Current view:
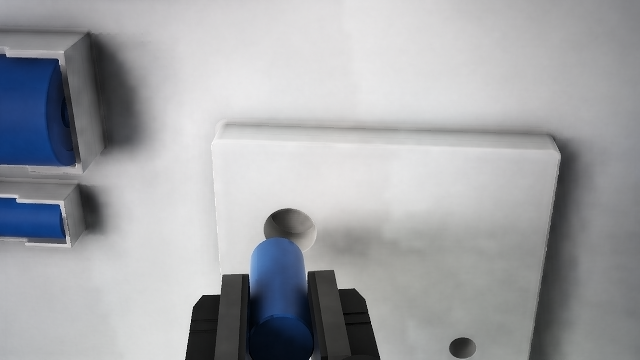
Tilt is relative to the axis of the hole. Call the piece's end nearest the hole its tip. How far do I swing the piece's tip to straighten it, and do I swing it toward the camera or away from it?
11°, toward the camera

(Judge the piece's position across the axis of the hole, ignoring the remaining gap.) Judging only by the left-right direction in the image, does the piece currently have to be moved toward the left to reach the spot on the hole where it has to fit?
No

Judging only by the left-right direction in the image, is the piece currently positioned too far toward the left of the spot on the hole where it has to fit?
Yes

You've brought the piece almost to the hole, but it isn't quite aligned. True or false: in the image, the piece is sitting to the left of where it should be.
True

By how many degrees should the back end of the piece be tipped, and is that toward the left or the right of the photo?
7°, toward the left.

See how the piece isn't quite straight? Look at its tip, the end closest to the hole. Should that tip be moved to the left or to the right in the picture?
Right

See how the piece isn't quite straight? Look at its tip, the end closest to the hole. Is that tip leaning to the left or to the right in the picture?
Left
